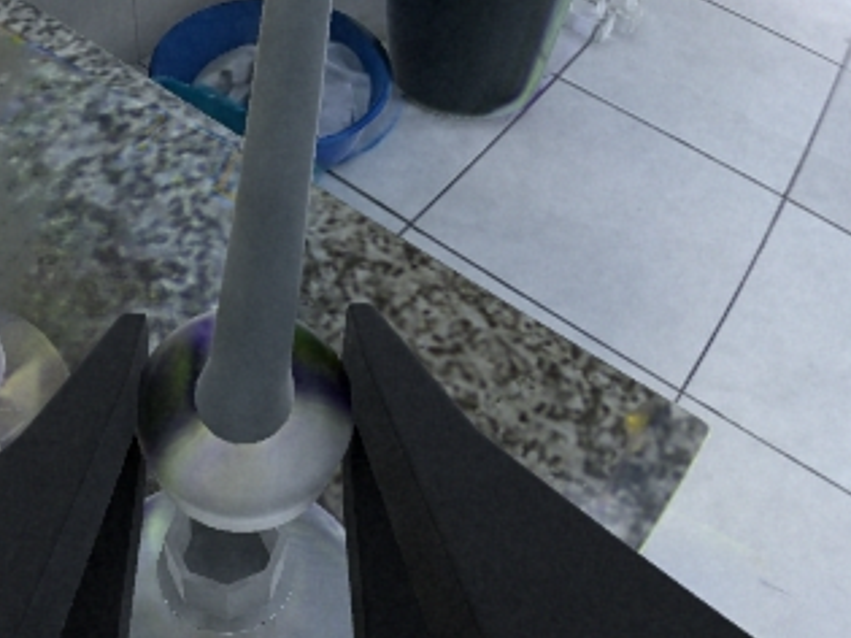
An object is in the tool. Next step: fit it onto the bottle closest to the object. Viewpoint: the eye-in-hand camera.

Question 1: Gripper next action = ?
Swing the object's upper end 17° to the far side, pivoting on its leading end. Move the object 2.5 mm left. Then push it straight on.
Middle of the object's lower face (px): [243, 439]
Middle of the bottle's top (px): [225, 536]
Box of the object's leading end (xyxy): [148, 350, 339, 531]
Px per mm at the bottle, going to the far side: 5.5
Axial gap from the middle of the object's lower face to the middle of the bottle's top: 34.7 mm
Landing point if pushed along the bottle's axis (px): [241, 537]
